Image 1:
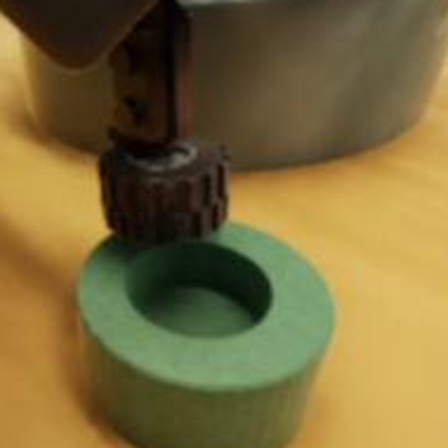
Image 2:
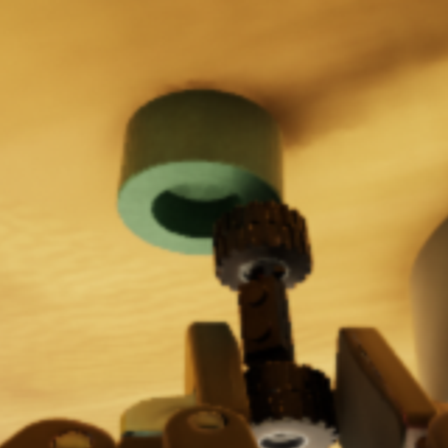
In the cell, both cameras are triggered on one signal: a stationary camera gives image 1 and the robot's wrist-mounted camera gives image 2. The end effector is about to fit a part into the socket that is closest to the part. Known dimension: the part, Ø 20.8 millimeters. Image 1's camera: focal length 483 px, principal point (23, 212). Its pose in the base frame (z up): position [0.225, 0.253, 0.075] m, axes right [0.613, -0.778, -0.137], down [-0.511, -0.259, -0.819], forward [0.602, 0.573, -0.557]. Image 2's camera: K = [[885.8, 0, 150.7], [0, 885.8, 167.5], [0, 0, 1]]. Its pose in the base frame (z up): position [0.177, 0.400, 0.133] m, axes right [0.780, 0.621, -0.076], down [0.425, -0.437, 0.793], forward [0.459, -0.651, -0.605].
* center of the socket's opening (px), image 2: (199, 212)
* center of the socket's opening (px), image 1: (195, 283)
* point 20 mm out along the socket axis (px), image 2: (195, 290)
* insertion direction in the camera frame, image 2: [0.08, -0.79, 0.60]
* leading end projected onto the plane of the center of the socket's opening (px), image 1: (163, 234)
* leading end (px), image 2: (259, 227)
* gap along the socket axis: 4.4 mm
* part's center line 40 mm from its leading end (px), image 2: (277, 398)
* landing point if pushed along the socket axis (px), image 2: (259, 211)
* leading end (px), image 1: (163, 214)
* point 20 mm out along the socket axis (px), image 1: (204, 173)
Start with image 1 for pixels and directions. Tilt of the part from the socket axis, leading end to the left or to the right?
right
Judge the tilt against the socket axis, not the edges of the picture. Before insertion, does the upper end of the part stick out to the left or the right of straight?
left
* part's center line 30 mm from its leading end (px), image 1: (154, 36)
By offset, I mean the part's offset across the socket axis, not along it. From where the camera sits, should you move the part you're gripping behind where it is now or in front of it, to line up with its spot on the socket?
In front
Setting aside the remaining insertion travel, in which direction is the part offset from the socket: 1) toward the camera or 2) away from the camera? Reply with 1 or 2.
2
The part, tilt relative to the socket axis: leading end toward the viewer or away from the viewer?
toward
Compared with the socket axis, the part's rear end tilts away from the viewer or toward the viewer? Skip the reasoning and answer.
away
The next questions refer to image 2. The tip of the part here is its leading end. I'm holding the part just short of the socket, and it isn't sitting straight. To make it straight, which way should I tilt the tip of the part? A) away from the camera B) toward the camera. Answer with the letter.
B
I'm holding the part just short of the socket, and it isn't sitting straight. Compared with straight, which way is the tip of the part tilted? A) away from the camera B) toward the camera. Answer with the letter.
A
